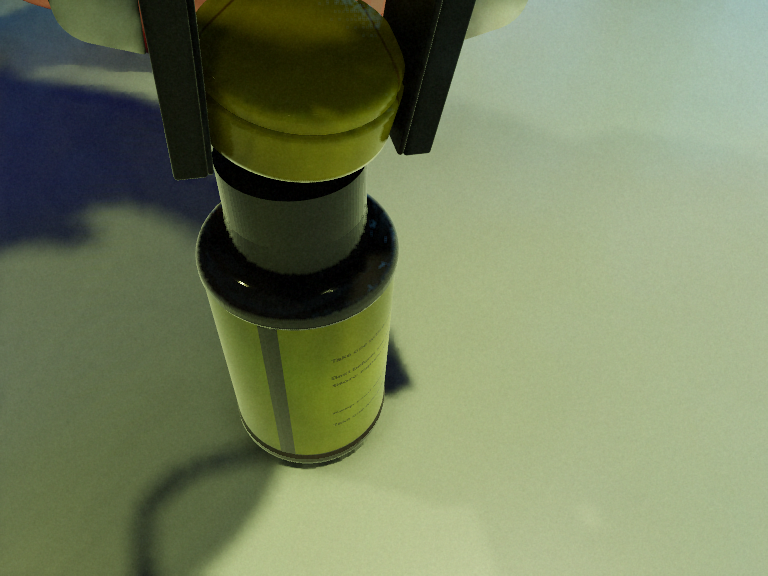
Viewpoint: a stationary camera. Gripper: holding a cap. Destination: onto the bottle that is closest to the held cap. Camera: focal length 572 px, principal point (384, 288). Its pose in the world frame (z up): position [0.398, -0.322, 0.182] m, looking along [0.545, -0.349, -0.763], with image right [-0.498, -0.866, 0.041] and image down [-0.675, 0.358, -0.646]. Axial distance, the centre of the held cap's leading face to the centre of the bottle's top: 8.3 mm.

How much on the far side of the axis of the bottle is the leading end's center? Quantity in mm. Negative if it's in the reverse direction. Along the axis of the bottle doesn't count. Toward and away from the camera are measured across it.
+3
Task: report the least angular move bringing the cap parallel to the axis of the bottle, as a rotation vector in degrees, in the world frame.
[-3, 13, 0]
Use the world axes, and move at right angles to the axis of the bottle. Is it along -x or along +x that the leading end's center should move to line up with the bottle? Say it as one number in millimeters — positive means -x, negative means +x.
+2
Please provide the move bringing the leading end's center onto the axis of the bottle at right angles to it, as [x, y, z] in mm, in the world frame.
[-2.3, 2.8, 0.0]
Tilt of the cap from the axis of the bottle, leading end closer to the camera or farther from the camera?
Farther
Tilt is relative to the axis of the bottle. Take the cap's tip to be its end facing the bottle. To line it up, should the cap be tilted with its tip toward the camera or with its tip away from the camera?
Tilt it 10.9° with its tip toward the camera.
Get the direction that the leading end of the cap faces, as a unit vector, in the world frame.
[0.22, 0.05, -0.97]
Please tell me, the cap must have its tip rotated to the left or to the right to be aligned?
To the right.
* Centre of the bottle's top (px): (291, 149)
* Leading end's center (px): (295, 106)
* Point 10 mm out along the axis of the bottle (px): (287, 108)
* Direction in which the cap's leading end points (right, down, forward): [-0.19, 0.50, 0.85]
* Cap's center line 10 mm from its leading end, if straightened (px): (291, 60)
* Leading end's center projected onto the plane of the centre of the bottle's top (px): (298, 140)
